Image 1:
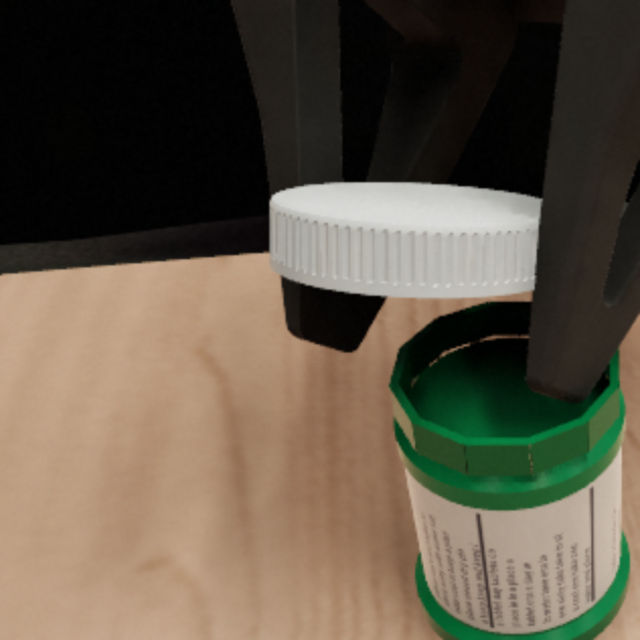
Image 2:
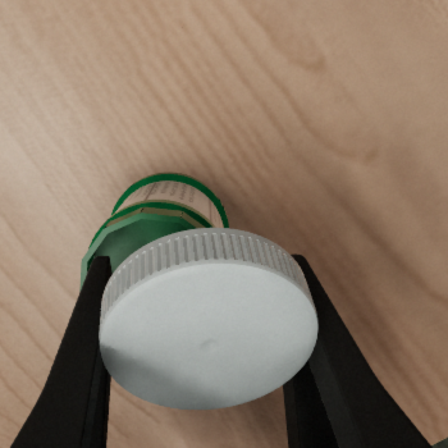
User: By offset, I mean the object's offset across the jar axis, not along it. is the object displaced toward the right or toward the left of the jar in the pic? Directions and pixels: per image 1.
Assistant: toward the left

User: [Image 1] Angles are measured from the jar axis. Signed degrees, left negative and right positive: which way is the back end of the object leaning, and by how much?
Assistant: +7.5°

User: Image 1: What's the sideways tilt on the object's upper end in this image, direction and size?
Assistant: Right, 7.5°

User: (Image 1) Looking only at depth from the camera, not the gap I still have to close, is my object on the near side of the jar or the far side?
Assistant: It's on the far side.

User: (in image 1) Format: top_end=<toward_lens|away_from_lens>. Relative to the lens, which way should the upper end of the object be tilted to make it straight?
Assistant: top_end=toward_lens

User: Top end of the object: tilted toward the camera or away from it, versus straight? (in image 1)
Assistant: Away

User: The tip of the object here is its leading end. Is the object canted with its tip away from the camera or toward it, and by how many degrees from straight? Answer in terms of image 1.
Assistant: Tip toward the camera, 21.4°
